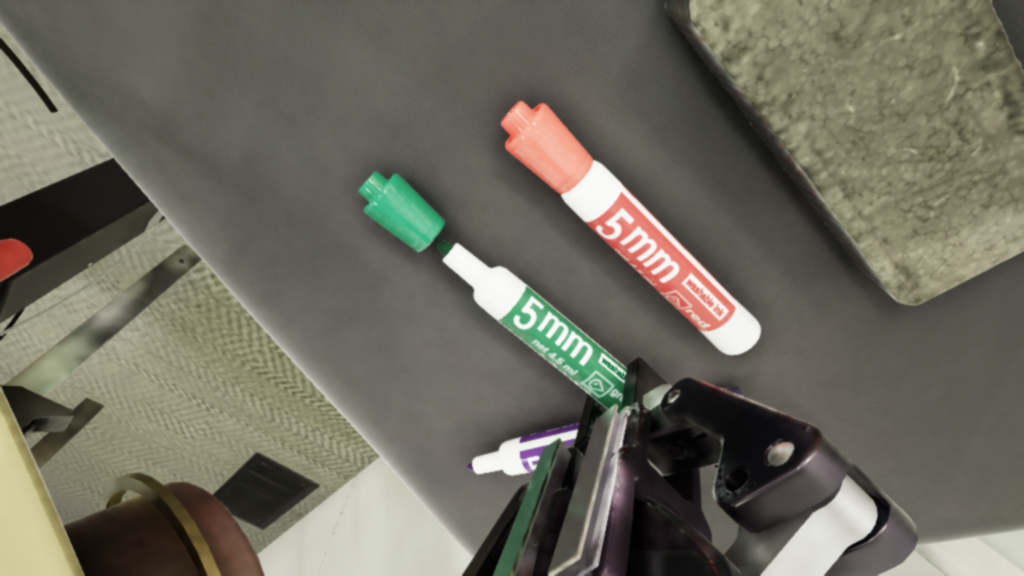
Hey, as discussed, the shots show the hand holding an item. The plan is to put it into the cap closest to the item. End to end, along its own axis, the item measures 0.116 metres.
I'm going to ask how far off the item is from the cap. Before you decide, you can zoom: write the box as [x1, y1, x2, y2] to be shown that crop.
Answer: [400, 180, 520, 300]
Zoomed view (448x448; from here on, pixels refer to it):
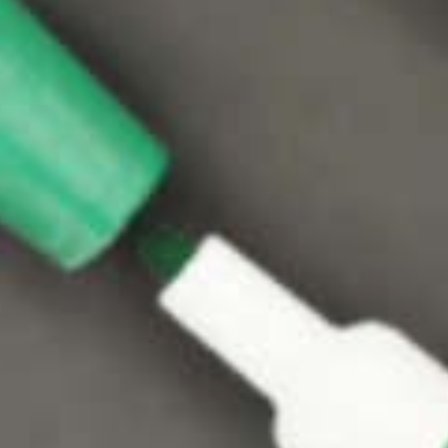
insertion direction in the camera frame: [-0.70, -0.62, -0.35]
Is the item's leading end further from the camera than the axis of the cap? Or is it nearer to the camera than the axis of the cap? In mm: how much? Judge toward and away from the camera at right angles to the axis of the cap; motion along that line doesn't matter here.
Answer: Hard to tell from this view: probably between 6.0 mm nearer and 4.0 mm further. A closer look or another angle would help.
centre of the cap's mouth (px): (119, 212)
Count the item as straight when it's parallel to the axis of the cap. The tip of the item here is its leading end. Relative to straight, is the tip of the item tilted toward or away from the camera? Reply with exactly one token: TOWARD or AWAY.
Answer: AWAY
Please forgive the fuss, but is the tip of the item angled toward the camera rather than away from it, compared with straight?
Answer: No
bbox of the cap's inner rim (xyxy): [73, 160, 165, 264]
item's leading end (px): (143, 233)
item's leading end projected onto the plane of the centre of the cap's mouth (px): (123, 215)
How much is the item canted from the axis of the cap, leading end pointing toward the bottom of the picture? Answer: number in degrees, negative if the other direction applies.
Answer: +1.4
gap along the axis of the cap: 2.6 mm
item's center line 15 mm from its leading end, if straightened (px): (256, 330)
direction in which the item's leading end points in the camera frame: [-0.76, -0.63, -0.19]
